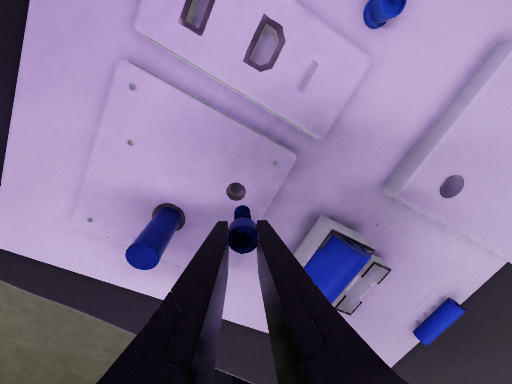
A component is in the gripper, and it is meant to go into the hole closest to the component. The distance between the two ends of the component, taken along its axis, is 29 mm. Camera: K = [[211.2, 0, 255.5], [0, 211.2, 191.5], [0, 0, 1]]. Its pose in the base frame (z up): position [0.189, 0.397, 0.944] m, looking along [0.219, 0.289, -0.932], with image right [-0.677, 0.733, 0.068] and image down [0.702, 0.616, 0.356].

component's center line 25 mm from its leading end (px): (242, 236)
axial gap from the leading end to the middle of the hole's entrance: 30.4 mm
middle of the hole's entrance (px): (236, 191)
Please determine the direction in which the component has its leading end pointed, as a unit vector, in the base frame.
[0.03, 0.04, -1.00]
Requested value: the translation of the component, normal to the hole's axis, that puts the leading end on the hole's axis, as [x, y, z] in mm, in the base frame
[2.8, -2.8, 0.0]
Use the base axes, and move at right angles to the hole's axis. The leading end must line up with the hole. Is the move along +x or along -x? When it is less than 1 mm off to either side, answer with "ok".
+x
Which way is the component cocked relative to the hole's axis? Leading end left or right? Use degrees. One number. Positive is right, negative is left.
0
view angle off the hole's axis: 21 degrees
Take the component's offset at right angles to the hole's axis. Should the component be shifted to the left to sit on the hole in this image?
Yes
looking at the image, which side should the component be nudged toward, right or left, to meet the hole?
left
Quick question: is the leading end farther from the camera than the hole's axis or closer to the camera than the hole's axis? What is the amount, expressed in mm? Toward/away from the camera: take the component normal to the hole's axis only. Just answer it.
closer, 0.3 mm
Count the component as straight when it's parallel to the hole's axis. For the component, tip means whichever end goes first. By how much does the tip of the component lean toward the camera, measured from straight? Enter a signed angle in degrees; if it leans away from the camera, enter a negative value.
-3°
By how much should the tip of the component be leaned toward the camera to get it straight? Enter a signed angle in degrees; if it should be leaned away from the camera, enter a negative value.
3°
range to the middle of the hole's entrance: 14.0 cm
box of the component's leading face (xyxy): [234, 204, 250, 219]
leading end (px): (242, 212)
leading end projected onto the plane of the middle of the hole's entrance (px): (241, 191)
